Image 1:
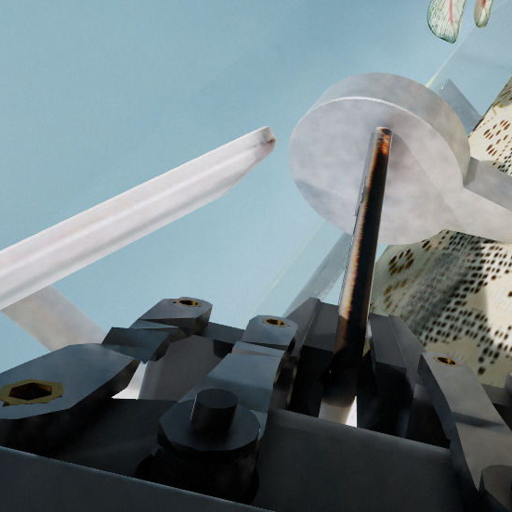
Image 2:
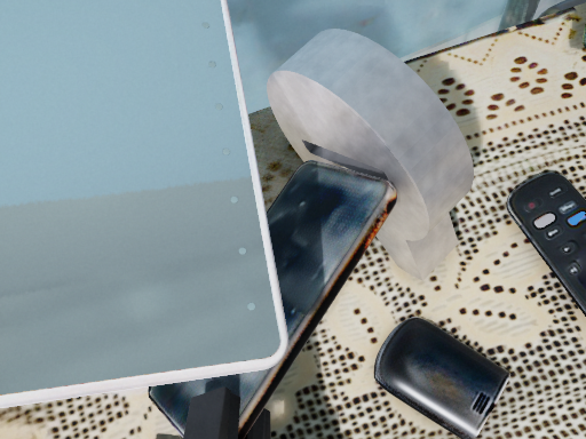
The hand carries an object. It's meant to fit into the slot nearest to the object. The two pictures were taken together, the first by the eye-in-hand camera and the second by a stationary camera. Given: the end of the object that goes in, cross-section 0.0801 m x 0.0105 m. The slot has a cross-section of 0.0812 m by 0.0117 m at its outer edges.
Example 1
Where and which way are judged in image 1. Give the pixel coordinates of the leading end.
[373, 173]
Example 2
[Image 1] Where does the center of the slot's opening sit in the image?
[369, 180]
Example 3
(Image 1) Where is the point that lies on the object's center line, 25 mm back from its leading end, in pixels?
[369, 195]
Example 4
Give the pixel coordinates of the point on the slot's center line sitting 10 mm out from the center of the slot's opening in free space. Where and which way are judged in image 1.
[365, 189]
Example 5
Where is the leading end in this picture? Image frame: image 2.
[351, 172]
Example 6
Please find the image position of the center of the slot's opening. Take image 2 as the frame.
[342, 160]
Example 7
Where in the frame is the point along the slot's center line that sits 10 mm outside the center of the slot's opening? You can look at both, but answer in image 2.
[330, 172]
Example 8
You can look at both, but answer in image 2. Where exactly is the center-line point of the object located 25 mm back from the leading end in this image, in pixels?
[326, 208]
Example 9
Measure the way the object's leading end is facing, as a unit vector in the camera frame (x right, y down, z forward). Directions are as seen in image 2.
[0.55, -0.82, 0.16]
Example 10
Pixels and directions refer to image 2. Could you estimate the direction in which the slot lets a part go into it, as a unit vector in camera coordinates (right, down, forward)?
[0.71, -0.67, 0.20]
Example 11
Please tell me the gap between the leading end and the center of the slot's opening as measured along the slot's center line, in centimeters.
0.4 cm
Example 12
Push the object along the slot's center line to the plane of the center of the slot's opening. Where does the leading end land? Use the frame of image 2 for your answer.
[355, 168]
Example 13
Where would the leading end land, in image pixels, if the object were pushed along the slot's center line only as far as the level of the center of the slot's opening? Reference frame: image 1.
[375, 170]
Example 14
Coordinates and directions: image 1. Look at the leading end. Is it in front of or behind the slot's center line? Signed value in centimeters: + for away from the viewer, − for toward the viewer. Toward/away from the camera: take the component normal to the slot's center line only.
-1.1
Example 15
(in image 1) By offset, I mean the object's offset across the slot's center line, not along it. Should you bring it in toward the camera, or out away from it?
Out away from it
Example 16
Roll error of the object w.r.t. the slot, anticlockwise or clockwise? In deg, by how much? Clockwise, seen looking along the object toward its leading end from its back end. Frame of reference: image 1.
0°
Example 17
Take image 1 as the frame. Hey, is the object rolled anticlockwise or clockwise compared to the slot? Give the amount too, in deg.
0°
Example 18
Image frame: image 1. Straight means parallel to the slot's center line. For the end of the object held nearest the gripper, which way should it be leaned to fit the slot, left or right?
left
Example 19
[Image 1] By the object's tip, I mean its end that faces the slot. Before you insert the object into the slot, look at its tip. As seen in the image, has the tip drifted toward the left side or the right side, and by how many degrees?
The left side, 10 degrees
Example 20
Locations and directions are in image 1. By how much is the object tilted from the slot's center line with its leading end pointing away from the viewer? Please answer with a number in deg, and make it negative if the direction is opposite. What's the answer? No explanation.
7
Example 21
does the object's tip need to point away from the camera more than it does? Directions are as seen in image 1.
no
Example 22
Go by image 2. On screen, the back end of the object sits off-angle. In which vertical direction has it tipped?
Down
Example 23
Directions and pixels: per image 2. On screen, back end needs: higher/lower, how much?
Higher, 12°
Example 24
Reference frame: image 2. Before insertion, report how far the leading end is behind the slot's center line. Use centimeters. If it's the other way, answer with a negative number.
-0.7
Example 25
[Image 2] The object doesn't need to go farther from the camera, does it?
Yes, it does.
